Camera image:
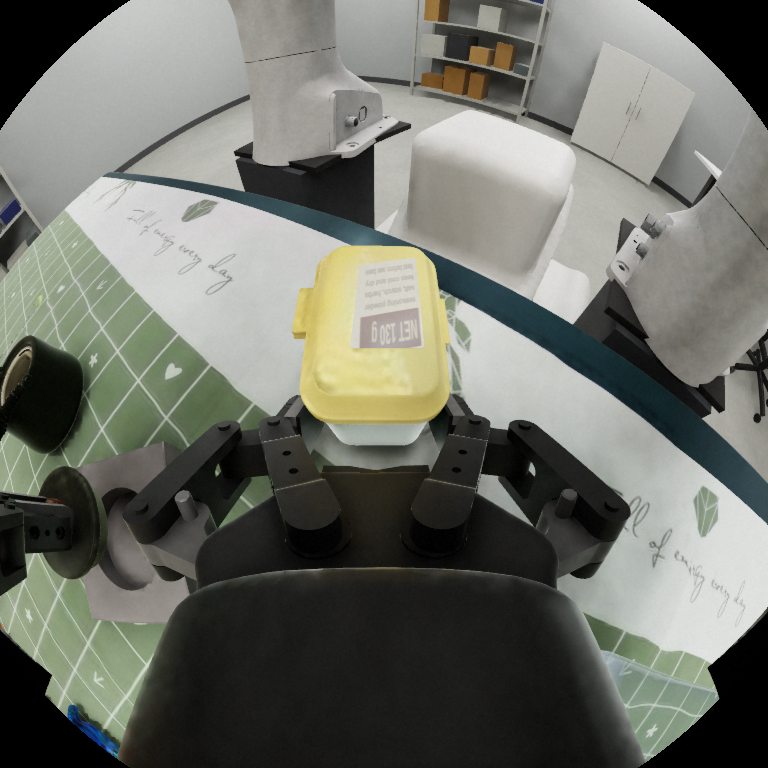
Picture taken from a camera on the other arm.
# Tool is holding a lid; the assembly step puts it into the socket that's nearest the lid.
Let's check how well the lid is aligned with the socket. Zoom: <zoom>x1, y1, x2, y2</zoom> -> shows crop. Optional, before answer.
<zoom>0, 450, 200, 650</zoom>
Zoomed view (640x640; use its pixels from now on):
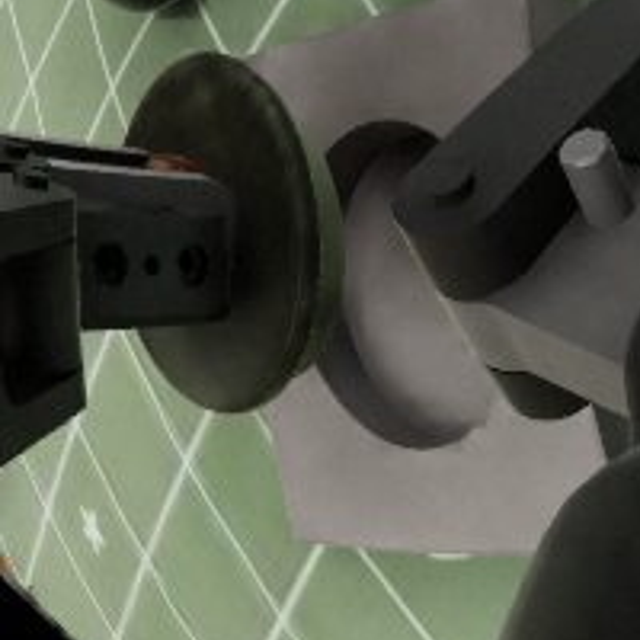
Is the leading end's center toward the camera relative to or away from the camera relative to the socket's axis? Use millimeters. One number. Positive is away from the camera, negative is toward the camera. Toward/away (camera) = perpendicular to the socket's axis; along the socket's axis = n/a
8.4
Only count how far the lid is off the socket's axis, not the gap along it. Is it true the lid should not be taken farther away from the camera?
Yes
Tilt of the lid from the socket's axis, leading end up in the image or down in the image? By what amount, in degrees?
0°
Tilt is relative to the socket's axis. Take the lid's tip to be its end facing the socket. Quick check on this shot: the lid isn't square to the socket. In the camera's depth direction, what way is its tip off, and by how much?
Away from the camera, 2°
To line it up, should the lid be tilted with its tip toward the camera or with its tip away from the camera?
Tilt it 2° with its tip toward the camera.
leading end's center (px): (256, 239)
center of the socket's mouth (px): (391, 284)
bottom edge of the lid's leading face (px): (265, 381)
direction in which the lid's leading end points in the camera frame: [-0.06, 0.43, 0.90]
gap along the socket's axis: 27.9 mm
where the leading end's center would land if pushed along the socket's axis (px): (361, 251)
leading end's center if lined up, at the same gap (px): (285, 276)
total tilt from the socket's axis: 2°
